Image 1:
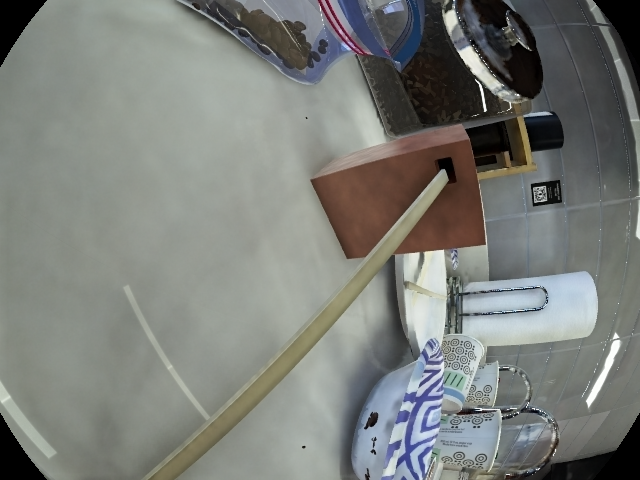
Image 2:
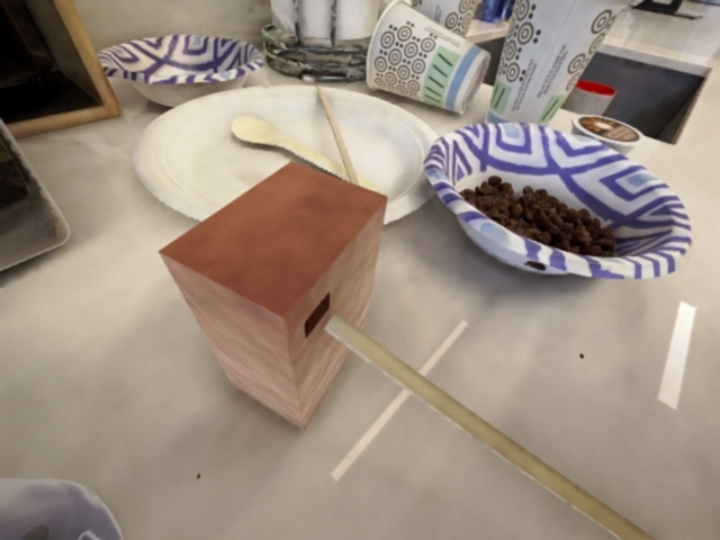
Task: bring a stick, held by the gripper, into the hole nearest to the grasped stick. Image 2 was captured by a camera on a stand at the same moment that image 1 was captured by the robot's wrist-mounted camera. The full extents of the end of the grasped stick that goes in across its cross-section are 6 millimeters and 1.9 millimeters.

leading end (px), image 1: (445, 174)
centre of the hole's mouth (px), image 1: (445, 171)
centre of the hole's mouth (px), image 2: (317, 314)
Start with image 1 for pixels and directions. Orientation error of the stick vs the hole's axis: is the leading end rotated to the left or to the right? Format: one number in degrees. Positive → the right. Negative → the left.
19
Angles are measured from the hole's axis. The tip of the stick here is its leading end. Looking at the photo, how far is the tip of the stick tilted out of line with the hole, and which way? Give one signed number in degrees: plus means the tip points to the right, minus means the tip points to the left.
19°
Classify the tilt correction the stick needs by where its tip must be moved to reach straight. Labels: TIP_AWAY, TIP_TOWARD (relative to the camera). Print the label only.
TIP_AWAY
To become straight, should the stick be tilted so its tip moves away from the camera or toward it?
It should be tilted so its tip moves away from the camera.
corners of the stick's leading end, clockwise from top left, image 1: (440, 169), (444, 168), (449, 180), (445, 180)
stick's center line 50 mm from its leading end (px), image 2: (487, 425)
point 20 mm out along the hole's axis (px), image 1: (446, 191)
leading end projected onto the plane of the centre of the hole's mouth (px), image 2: (318, 314)
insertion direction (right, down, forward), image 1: [0.42, -0.57, 0.71]
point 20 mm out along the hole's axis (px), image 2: (388, 350)
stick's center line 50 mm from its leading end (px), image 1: (385, 258)
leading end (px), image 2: (329, 320)
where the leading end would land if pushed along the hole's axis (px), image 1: (444, 172)
